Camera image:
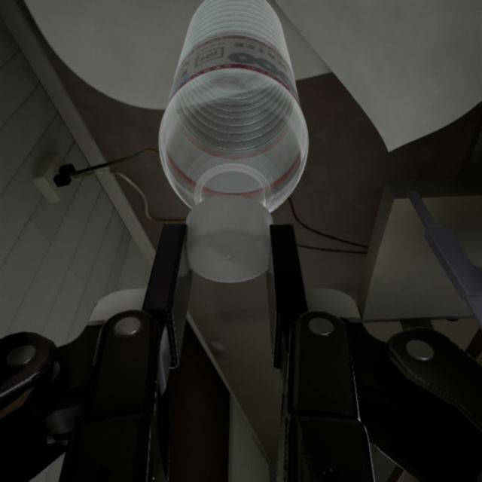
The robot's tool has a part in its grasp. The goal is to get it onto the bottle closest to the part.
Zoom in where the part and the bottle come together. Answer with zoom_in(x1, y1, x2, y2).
zoom_in(120, 80, 350, 310)
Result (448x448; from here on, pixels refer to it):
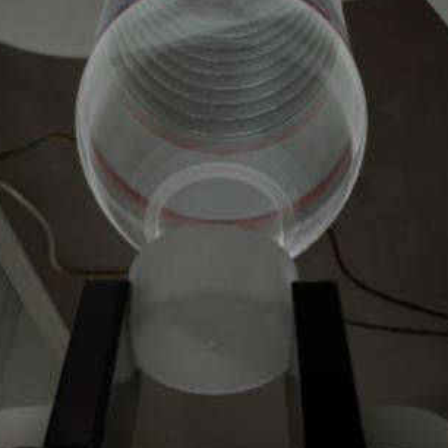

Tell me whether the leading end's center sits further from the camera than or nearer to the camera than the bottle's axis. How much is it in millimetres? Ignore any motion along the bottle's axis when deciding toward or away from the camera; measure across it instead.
7.1 mm nearer

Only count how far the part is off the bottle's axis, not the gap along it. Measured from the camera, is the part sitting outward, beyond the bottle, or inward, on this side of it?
Inward

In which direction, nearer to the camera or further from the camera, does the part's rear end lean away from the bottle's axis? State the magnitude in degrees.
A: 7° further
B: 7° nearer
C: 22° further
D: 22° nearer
A

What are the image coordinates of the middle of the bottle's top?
(219, 230)

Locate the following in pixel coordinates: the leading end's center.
(213, 285)

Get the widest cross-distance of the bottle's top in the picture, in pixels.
151

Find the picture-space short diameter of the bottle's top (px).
120

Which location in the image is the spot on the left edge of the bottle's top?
(143, 228)

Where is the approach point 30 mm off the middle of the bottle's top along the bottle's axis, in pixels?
(217, 343)

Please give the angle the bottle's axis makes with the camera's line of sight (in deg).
38

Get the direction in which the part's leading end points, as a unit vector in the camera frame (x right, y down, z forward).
[-0.01, -0.77, 0.64]

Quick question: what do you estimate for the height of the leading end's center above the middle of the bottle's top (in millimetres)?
23.7

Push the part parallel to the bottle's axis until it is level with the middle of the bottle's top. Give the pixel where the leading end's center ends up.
(216, 199)

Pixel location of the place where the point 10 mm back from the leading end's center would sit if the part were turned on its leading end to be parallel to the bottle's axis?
(212, 328)
